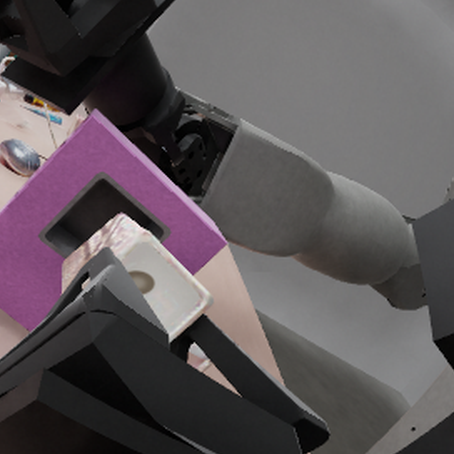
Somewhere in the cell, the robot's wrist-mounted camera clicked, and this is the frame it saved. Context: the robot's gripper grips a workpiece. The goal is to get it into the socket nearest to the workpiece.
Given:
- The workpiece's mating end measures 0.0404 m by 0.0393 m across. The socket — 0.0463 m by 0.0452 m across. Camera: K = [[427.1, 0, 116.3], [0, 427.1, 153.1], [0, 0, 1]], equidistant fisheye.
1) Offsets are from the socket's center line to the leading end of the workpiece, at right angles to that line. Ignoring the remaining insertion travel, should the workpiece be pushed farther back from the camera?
No.
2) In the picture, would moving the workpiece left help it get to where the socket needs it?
Yes
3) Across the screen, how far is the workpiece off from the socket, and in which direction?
6 mm to the right
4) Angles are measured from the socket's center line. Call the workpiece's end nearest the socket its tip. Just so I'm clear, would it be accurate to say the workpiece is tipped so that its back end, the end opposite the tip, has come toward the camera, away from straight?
Yes
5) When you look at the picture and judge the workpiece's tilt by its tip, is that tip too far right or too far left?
The tip is too far left.
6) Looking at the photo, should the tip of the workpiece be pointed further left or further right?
It should be pointed further right.
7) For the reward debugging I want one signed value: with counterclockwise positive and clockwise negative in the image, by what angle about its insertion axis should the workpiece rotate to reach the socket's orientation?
6°
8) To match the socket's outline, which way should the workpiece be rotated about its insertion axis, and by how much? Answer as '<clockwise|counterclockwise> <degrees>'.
counterclockwise 6
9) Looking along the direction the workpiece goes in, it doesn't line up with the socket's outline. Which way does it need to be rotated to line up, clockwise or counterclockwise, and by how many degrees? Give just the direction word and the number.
counterclockwise 6
